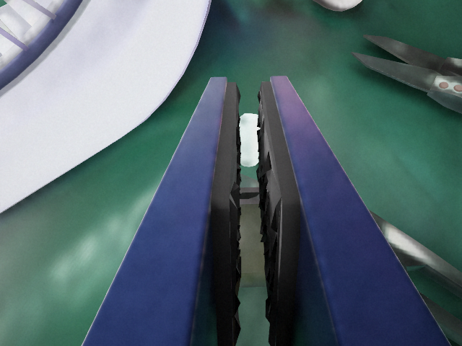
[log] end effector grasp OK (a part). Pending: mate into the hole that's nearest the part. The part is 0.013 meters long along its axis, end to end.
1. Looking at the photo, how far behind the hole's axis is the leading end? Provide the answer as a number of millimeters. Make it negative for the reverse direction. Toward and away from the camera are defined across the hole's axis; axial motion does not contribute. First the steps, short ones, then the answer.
Leading end at (250, 165), hole at (249, 195)
Gap along the axis ≈ 9.6 mm
Pushed straight in, it lands at (250, 199)
Its miss has a component of 3.5 px toward the viewer
Scale that way ≈ 1.98 px/mm
Offset = 3.5 / 1.98 = 1.8 mm
So: -1.8
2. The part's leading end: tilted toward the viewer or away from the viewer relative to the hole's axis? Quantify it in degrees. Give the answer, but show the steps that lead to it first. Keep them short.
If it were straight, the part would be seen about 64° from end-on
It's seen about 63° from end-on
Its back end leans 64 - 63 = 1° toward the viewer, so its leading end points away from the viewer
So: Away, 1 degree
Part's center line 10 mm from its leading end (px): (250, 126)
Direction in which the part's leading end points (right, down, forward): [0.02, 0.88, 0.47]
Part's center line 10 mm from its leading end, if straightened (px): (250, 126)
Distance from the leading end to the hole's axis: 1.8 mm
